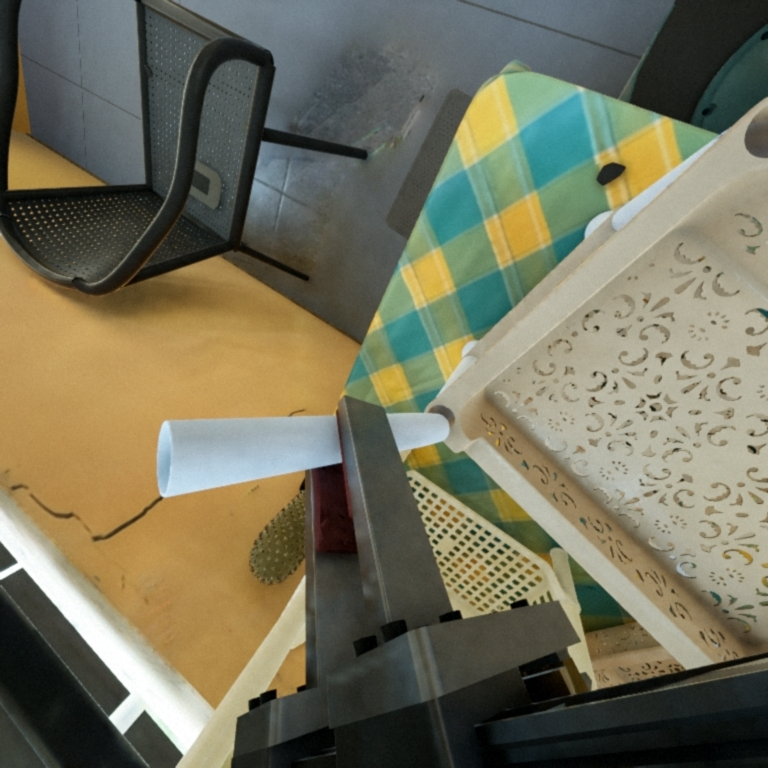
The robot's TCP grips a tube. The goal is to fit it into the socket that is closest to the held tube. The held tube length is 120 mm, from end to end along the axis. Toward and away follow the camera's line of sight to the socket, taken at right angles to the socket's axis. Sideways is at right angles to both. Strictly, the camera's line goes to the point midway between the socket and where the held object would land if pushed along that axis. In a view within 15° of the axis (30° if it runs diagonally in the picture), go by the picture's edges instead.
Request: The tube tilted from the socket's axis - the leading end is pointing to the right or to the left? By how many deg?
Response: Right, 27 degrees

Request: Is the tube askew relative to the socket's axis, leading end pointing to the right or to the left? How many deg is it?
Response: Right, 27 degrees

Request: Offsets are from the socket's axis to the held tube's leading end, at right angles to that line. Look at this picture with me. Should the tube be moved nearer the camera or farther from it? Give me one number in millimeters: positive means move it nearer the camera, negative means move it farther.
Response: +2.1 mm

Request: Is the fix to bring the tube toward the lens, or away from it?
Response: Toward the lens, 2.1 mm.

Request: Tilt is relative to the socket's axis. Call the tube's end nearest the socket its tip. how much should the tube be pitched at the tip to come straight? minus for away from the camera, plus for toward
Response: +9°

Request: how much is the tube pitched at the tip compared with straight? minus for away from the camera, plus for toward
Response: -9°

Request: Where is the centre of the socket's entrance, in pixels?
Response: (440, 418)

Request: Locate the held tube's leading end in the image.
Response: (437, 427)

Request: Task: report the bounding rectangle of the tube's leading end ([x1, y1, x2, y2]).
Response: [426, 413, 449, 441]

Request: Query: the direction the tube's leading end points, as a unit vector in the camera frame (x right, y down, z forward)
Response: [0.69, 0.05, 0.72]

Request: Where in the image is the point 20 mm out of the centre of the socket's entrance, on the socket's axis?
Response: (432, 433)

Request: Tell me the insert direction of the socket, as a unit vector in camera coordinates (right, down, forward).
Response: [0.39, -0.29, 0.87]

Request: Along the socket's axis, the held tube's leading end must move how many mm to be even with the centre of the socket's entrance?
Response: 7.7 mm

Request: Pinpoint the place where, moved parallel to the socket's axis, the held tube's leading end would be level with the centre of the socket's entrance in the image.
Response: (440, 421)

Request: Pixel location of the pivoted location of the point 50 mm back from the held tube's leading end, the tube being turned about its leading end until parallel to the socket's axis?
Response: (410, 482)
